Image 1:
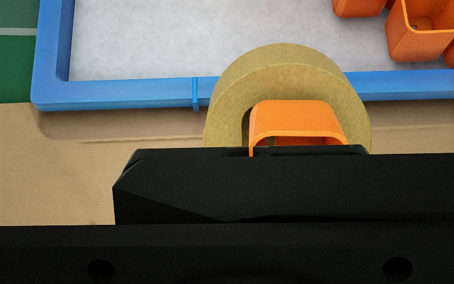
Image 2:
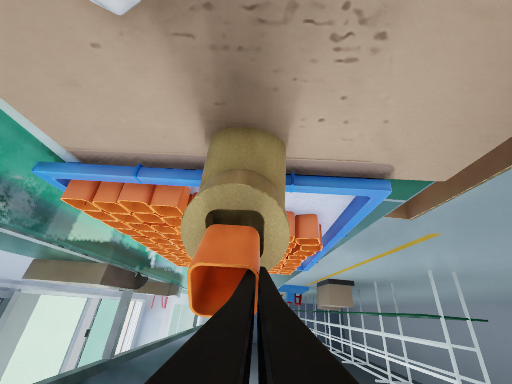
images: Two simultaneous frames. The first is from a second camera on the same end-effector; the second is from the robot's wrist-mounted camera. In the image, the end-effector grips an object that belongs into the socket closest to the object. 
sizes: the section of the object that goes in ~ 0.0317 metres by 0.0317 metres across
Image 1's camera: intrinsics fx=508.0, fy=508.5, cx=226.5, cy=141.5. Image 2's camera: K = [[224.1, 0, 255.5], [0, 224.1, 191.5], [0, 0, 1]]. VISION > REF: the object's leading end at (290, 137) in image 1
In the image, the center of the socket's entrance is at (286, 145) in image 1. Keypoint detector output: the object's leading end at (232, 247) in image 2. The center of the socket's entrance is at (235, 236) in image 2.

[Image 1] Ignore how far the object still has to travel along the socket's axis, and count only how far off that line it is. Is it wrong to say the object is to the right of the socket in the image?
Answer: No
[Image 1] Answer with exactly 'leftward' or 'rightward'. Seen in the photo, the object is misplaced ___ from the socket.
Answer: rightward
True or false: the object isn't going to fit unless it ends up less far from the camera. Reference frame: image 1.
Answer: False
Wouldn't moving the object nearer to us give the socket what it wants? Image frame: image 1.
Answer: No
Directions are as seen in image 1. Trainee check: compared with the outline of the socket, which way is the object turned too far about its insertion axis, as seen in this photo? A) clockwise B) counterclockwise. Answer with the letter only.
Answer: A
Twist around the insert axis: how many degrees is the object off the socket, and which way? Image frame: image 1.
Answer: 2°, clockwise
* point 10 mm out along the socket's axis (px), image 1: (288, 156)
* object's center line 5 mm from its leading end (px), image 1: (291, 142)
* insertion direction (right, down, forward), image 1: [0.04, -0.39, 0.92]
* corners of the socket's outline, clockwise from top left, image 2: (204, 208), (264, 210), (263, 261), (207, 259)
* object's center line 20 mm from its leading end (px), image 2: (227, 270)
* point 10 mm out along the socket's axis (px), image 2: (233, 245)
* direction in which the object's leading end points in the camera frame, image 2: [0.02, -0.36, 0.93]
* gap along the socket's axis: 4.1 mm
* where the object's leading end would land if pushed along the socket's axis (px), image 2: (233, 243)
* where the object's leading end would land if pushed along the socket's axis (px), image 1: (289, 133)
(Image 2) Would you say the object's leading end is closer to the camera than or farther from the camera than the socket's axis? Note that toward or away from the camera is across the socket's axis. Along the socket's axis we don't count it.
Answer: farther
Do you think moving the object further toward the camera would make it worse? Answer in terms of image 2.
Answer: No
